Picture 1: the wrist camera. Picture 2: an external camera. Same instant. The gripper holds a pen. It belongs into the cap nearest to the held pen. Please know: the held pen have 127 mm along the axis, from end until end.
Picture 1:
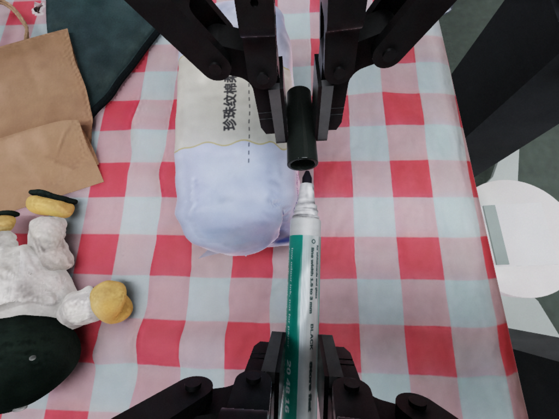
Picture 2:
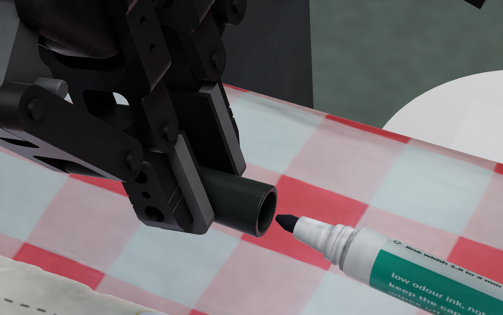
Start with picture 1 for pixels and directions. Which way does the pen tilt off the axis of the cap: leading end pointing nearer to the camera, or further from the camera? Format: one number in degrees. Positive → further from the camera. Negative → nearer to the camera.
-2
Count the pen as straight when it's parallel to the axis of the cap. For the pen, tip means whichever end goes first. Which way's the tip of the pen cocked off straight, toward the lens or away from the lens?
Toward
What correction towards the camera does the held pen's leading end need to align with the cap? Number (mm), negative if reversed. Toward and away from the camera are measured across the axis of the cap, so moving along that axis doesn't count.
4.3
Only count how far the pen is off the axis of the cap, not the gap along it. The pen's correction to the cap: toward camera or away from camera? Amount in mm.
Toward camera, 4.3 mm.
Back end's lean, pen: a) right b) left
b
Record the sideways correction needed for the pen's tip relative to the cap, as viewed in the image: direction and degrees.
Left, 5°
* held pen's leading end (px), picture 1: [307, 170]
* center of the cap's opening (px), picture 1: [302, 164]
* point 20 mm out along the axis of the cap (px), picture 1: [304, 201]
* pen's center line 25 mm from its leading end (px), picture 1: [305, 216]
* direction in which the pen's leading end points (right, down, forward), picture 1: [0.05, -0.97, 0.22]
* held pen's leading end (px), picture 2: [276, 217]
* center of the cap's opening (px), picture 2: [266, 212]
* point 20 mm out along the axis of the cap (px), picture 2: [328, 231]
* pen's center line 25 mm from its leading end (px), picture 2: [350, 248]
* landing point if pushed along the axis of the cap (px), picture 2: [270, 215]
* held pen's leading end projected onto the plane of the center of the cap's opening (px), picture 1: [307, 167]
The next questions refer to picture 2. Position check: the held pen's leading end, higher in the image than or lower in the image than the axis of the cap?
lower
